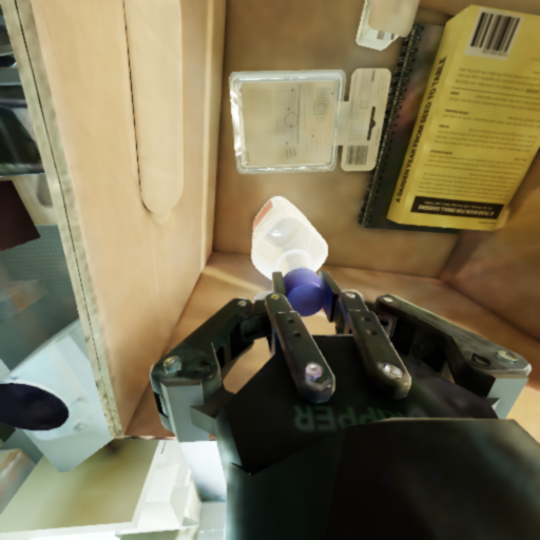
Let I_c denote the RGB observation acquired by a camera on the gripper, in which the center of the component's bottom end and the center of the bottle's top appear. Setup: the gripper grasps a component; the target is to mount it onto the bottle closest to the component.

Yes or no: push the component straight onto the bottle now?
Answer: No. Shift the component 3 mm nearer to the camera. Then guide it straight on.
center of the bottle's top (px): (298, 279)
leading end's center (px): (300, 284)
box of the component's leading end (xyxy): [280, 266, 319, 300]
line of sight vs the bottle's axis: 30°
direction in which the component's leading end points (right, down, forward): [-0.03, -0.45, 0.89]
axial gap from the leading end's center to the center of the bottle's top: 3 mm
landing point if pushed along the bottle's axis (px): (299, 282)
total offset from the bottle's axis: 3 mm
